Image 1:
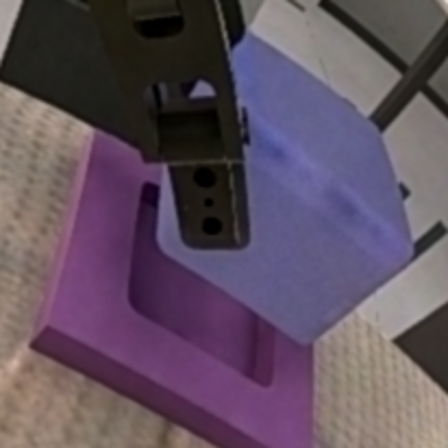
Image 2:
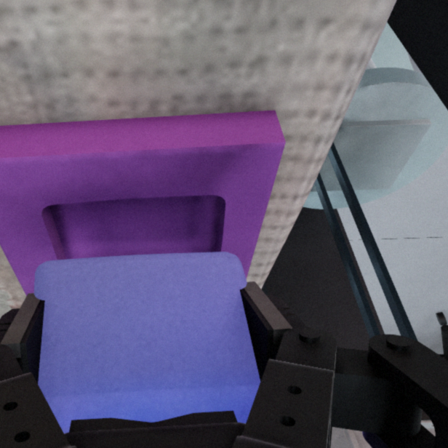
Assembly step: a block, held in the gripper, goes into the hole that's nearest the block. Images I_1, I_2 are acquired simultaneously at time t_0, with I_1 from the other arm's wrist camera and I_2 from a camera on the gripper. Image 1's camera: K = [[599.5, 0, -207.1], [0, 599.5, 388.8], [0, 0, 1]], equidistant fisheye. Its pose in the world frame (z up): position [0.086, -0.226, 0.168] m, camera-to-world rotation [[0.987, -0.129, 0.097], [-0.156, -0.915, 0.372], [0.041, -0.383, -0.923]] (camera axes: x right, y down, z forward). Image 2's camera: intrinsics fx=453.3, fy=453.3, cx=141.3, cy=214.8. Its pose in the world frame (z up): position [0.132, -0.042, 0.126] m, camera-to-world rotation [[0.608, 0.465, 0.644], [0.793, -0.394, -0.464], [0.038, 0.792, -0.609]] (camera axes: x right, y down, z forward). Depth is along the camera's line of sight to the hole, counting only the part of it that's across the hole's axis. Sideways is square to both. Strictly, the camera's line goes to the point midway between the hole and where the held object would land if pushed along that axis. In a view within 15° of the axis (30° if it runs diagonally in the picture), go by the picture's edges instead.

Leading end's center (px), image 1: [238, 231]
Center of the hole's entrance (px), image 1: [209, 276]
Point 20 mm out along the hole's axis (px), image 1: [239, 247]
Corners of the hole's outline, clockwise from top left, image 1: [142, 174], [273, 255], [273, 394], [122, 304]
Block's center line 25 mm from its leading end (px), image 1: [277, 188]
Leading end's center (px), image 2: [140, 299]
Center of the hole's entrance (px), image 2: [138, 250]
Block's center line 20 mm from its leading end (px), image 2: [143, 348]
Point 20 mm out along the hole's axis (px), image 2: [140, 291]
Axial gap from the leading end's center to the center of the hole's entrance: 26.0 mm
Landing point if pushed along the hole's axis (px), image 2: [138, 244]
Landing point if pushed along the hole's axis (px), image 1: [200, 270]
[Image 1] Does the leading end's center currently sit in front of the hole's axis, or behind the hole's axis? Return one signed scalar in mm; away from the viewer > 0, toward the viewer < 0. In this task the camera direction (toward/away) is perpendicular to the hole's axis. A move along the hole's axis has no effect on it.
-2.3
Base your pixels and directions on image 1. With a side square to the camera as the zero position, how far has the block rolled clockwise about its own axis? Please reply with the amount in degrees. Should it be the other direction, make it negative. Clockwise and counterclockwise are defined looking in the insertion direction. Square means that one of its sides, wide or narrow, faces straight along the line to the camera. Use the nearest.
-26
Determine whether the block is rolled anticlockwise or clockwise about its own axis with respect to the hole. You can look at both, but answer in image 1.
Clockwise
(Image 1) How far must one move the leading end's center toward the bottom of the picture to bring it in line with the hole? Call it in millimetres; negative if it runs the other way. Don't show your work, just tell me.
4.4
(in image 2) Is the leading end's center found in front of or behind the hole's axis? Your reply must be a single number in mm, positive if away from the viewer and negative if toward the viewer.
-5.0
